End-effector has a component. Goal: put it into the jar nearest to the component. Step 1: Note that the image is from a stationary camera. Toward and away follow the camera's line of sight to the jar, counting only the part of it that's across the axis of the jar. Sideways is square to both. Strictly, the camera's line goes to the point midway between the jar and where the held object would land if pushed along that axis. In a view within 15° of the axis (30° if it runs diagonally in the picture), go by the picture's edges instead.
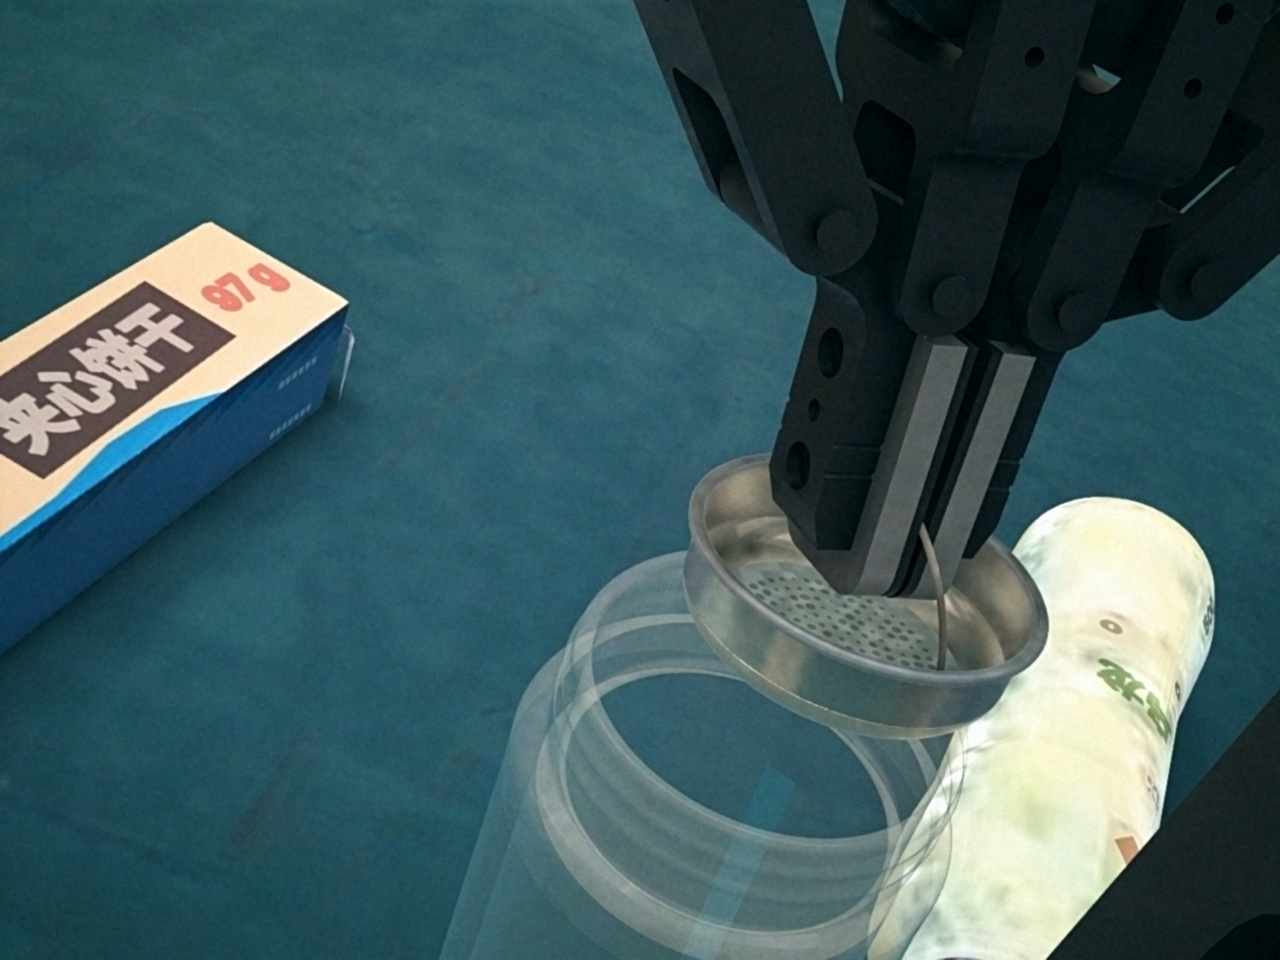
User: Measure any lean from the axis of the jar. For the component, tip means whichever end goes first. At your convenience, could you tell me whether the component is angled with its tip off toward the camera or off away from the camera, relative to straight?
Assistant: Toward
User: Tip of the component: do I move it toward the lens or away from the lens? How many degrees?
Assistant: Away from the lens, 9°
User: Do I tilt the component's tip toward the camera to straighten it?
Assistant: No.
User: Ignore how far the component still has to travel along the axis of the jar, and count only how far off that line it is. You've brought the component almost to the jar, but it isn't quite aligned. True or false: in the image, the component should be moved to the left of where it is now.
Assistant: True
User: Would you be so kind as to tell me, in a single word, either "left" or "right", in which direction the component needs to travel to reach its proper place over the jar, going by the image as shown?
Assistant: left
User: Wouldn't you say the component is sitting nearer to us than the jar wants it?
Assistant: No
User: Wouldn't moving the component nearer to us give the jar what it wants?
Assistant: Yes
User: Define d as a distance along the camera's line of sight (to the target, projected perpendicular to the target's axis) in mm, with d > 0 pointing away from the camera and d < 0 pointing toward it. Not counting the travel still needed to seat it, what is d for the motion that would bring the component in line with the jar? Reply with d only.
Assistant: -3
